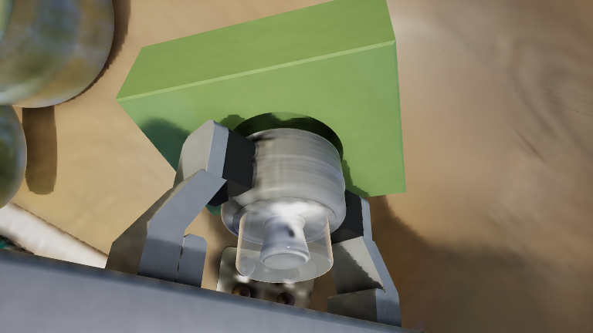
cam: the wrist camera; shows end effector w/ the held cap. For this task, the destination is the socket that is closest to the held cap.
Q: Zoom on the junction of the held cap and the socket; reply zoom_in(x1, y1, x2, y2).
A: zoom_in(130, 43, 420, 333)
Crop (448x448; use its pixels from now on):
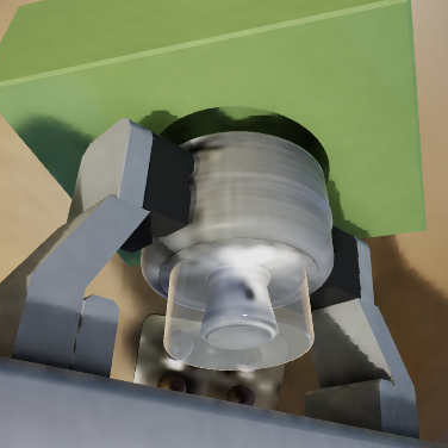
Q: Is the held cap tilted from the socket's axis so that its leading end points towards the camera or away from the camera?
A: towards
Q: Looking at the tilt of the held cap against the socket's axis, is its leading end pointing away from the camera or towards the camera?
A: towards
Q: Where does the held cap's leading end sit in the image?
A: (236, 186)
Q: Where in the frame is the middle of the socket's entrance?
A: (239, 173)
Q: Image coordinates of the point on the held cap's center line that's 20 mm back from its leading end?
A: (239, 265)
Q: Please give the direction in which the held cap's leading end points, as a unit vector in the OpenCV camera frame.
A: [-0.04, -0.82, 0.58]
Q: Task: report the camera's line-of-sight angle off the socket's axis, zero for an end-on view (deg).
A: 49°
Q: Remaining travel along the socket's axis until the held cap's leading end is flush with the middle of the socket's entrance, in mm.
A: 5 mm
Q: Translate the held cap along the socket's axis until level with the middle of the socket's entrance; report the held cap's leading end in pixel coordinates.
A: (238, 171)
